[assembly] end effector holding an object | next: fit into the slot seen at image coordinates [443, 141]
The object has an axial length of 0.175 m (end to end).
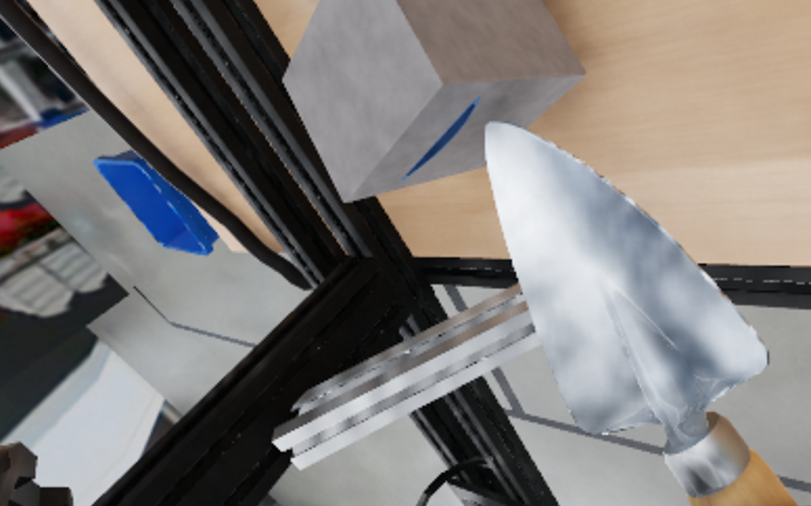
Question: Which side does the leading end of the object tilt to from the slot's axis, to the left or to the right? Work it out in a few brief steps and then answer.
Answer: Leading end at (487, 123)
50 mm back along its center line: (615, 303)
If it were straight, that would be at (596, 314)
The difference has a component of 20.4 px to the right
At about 4.63 px/mm, that's 20.4 / 4.63 = 4.4 mm
Its rear end leans asin(4.4 / 50) = 5° that way, so its leading end points to the left
So: left
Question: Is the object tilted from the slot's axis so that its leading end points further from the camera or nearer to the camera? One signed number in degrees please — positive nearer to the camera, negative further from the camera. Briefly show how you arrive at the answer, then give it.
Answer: If it were straight, the object would be seen about 72° from end-on
It's seen about 68° from end-on
Its rear end leans 72 - 68 = 4° nearer to the camera, so its leading end points further from the camera
So: -4
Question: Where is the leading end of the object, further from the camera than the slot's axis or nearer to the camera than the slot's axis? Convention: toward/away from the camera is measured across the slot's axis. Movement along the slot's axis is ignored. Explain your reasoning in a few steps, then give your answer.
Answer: Leading end at (487, 123), slot at (443, 141)
Gap along the axis ≈ 2.8 mm
Pushed straight in, it lands at (482, 113)
Its miss has a component of 5.5 px nearer to the camera
Scale that way ≈ 1.41 px/mm
Offset = 5.5 / 1.41 = 3.9 mm
So: nearer
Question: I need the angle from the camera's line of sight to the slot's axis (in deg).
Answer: 71
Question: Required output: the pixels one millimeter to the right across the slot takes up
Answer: 4.1
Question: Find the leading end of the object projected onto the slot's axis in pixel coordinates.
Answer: (448, 151)
